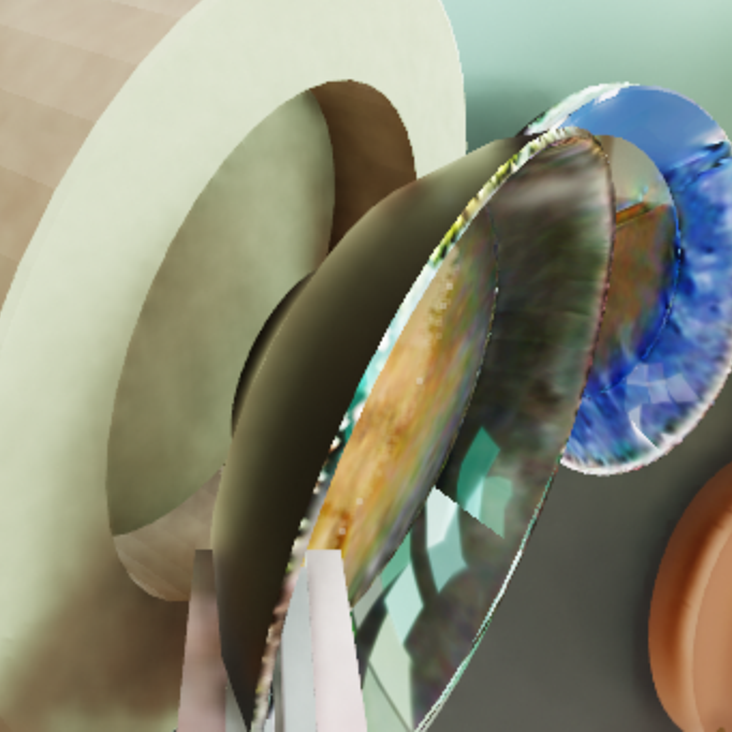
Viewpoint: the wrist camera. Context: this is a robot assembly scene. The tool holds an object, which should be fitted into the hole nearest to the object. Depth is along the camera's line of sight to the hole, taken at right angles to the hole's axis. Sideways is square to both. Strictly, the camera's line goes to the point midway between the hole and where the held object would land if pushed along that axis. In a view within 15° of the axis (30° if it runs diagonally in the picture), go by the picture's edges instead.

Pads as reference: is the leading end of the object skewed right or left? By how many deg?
49° left
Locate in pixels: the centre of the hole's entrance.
(294, 332)
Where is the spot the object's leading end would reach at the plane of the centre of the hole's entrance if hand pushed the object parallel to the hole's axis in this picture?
(285, 358)
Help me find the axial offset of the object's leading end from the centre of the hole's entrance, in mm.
2.4
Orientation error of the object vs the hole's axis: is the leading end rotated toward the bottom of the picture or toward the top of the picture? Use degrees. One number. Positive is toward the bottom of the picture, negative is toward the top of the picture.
-3
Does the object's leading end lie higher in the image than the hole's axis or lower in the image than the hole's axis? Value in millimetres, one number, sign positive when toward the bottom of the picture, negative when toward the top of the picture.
3.6
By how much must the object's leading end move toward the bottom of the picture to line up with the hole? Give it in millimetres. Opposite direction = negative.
-3.6
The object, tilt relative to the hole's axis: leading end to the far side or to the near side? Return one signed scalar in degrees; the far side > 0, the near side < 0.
0
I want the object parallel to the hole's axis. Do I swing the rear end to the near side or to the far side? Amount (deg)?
0°
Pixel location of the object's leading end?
(299, 365)
